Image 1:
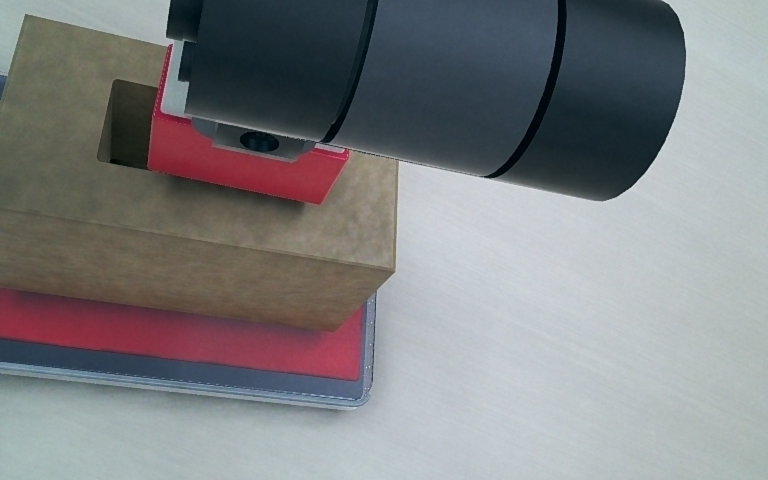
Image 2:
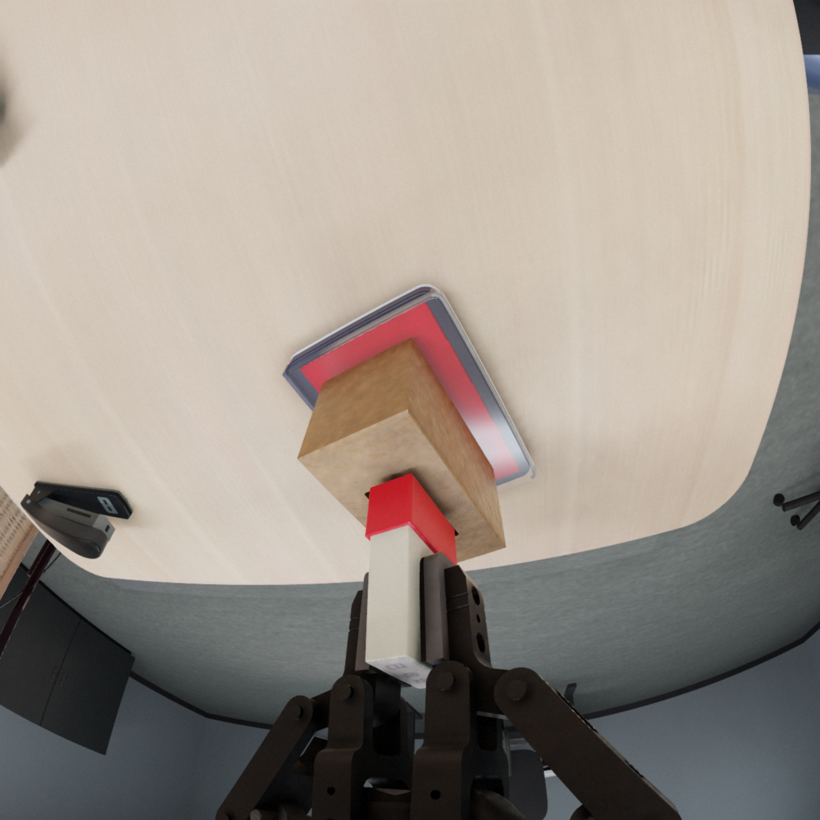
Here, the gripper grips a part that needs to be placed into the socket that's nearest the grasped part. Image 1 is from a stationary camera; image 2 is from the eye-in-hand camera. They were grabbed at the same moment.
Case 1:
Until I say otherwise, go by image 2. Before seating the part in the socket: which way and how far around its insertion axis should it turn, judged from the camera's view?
counterclockwise 2°

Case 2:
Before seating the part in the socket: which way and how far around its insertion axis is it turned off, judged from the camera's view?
clockwise 2°

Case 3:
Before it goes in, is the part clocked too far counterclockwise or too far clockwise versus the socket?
clockwise

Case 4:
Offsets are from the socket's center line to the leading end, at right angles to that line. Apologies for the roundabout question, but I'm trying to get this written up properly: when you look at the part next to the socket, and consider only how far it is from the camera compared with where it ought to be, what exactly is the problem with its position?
It's too close to the camera
